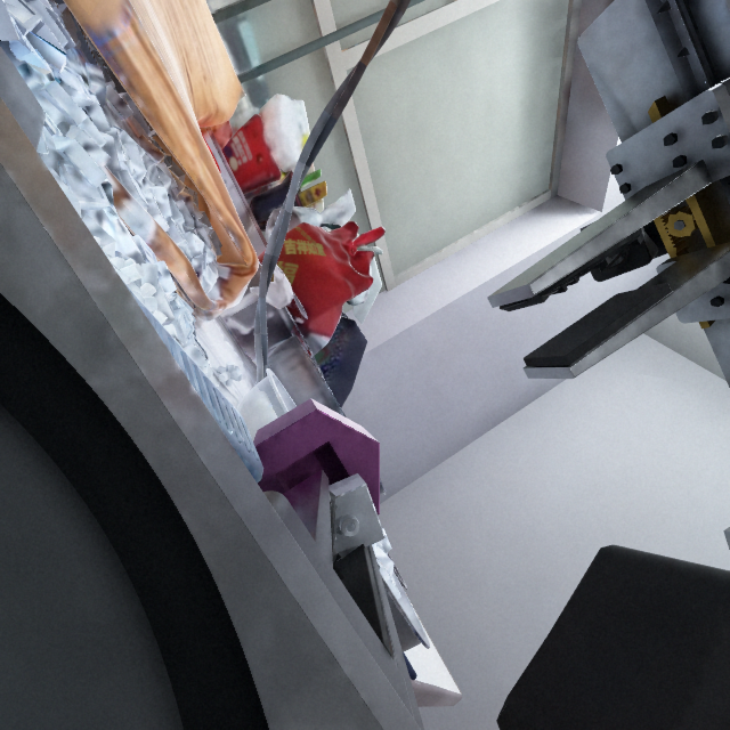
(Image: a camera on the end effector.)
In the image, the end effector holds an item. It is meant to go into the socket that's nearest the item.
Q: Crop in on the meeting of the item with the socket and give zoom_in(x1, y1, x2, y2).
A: zoom_in(160, 360, 420, 620)
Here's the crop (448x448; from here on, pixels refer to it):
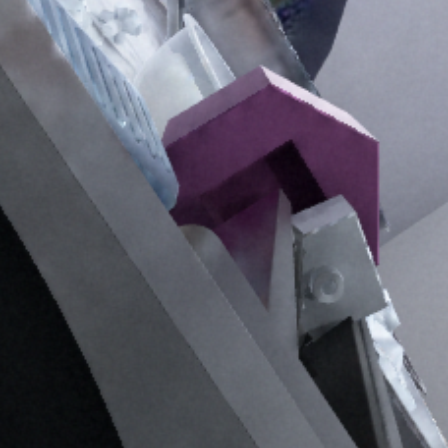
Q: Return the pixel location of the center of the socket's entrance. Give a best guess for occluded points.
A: [272, 211]
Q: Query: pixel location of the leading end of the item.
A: [313, 256]
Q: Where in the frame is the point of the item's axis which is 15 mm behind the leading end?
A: [327, 285]
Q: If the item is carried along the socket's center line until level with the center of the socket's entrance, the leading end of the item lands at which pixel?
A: [311, 250]
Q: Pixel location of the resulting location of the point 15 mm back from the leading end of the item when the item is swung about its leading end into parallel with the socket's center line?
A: [325, 289]
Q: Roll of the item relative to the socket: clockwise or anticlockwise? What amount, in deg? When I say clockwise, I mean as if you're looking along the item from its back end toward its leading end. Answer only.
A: Clockwise, 10°
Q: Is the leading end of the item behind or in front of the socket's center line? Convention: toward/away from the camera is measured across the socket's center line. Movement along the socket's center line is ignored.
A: Behind
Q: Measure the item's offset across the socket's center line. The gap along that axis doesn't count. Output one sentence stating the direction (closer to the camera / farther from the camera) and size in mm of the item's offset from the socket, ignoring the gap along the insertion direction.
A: The item is 10.0 mm farther from the camera.
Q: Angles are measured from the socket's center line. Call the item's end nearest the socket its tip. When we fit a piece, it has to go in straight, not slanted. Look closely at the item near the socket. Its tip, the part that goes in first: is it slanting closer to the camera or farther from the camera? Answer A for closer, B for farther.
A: B
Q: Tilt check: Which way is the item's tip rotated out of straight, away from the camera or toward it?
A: The tip is rotated 2° away from the camera.
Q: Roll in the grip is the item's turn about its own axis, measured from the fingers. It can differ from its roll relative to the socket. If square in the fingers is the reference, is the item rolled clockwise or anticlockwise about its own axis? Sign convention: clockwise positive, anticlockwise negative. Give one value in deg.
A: 12
